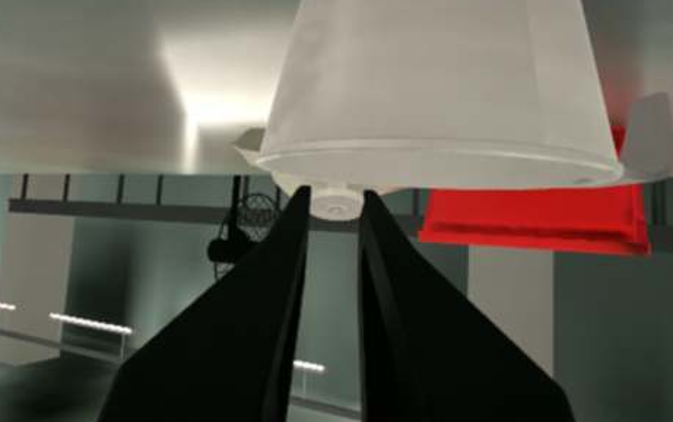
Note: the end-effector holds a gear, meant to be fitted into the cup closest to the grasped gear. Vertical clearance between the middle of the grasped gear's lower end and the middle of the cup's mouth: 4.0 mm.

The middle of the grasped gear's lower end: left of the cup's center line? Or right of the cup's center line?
Left
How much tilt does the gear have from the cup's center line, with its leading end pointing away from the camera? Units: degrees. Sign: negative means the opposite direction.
23.0
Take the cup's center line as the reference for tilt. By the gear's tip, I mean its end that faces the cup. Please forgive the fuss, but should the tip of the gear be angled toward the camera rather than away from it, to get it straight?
Yes
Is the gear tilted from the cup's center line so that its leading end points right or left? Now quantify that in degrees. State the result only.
Left, 2.4 deg
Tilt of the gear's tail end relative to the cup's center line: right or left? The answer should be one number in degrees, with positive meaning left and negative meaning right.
-2.4
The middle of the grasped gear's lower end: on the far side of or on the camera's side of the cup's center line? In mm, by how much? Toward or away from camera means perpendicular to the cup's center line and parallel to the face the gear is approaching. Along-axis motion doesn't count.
Unclear from this view: probably between 13 mm to the camera's side and 0 mm. I'd look again from closer, or from another side.
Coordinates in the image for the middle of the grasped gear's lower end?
(337, 185)
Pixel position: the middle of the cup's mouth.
(428, 175)
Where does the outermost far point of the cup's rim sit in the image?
(416, 187)
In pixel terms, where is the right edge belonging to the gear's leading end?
(346, 185)
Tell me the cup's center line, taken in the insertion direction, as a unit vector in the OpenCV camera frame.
[0.05, -0.99, 0.12]
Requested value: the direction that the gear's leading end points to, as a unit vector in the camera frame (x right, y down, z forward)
[0.04, -0.86, 0.50]
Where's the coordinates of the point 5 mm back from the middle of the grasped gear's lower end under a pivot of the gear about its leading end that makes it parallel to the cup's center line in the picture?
(336, 203)
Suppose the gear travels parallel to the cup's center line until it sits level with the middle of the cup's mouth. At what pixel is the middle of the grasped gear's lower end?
(337, 170)
